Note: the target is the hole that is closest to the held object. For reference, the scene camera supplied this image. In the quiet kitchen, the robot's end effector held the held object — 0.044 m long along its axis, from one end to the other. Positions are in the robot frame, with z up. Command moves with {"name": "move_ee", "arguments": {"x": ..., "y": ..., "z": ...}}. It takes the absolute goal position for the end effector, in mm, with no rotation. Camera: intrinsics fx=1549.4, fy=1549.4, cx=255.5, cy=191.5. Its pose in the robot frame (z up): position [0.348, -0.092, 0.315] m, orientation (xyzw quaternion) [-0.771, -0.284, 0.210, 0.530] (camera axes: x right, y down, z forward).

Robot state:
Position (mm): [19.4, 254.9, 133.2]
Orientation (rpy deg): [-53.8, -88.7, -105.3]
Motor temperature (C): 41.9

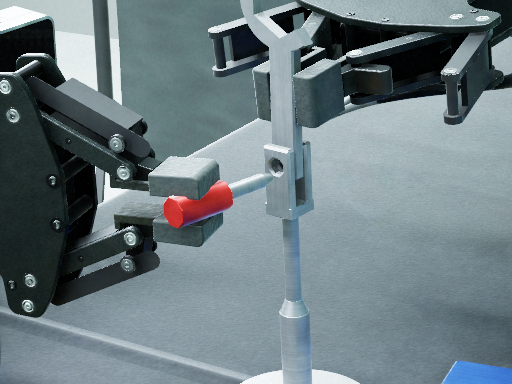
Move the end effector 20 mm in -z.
{"name": "move_ee", "arguments": {"x": 19.4, "y": 254.9, "z": 113.2}}
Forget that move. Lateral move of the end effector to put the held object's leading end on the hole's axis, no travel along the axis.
{"name": "move_ee", "arguments": {"x": 14.5, "y": 254.9, "z": 133.2}}
